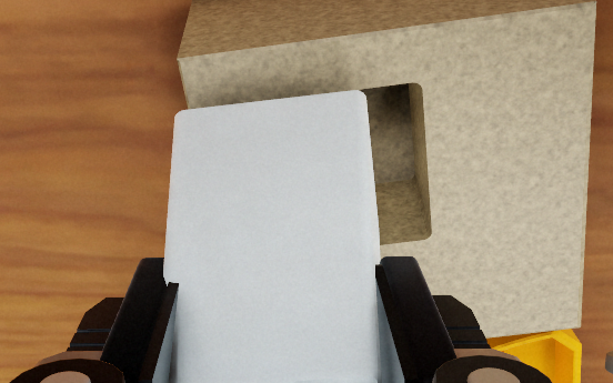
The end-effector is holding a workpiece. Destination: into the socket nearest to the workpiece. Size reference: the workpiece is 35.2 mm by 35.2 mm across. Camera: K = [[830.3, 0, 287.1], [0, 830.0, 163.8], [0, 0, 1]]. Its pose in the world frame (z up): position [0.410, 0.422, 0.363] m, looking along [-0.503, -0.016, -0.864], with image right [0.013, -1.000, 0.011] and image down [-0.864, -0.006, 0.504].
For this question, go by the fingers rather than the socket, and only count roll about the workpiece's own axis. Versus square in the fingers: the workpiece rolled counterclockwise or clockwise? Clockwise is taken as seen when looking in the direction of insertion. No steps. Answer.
counterclockwise

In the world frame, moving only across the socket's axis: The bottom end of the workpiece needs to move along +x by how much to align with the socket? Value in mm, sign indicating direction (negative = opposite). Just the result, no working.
-5

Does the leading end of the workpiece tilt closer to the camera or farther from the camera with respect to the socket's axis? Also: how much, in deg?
closer, 8 degrees

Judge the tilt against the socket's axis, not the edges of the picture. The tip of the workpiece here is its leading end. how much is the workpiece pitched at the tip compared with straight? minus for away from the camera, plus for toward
+8°

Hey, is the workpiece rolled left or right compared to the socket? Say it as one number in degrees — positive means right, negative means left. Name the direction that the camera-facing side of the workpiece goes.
0

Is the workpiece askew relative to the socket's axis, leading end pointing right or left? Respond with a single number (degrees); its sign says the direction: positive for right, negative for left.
1

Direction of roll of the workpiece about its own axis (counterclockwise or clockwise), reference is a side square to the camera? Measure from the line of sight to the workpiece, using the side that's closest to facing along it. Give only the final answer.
counterclockwise

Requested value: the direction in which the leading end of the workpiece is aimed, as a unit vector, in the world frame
[0.14, -0.01, -0.99]

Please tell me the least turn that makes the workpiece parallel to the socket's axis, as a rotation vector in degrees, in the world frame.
[1, 8, 0]

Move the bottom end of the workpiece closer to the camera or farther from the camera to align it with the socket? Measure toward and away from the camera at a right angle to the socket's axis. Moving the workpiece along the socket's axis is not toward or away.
farther

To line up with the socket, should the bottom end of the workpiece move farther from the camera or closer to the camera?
farther

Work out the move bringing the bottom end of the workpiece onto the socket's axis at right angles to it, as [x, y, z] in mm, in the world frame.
[-4.8, -11.1, 0.0]

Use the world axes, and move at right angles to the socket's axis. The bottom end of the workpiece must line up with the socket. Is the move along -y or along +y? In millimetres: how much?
-y, 11 mm
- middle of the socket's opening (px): x=336, y=176
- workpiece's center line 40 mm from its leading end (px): x=280, y=331
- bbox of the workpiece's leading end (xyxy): [173, 86, 378, 246]
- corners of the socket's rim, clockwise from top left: x=230, y=106, x=421, y=81, x=432, y=238, x=260, y=259
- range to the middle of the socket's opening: 17.0 cm
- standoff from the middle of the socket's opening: 7 mm
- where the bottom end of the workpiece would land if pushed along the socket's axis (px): x=281, y=155
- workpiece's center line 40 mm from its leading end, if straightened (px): x=283, y=306
